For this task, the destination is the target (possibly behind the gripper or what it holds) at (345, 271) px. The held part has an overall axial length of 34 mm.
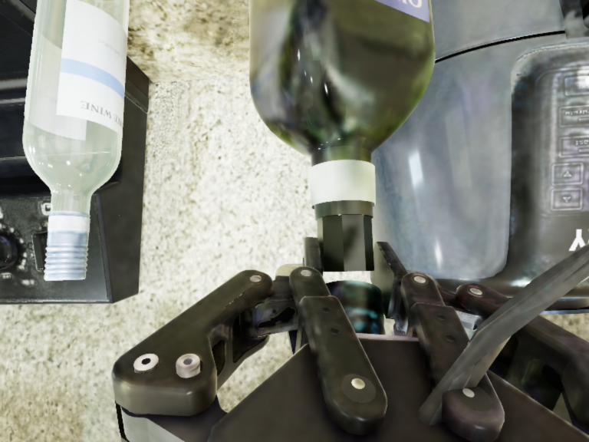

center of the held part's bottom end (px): (347, 294)
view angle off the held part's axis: 67°
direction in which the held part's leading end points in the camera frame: [0.05, -0.82, 0.57]
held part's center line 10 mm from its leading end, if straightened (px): (348, 316)
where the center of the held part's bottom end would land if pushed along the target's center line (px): (346, 271)
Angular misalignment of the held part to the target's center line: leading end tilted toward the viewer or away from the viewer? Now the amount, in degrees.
away, 27°
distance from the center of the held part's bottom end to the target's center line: 0.5 mm
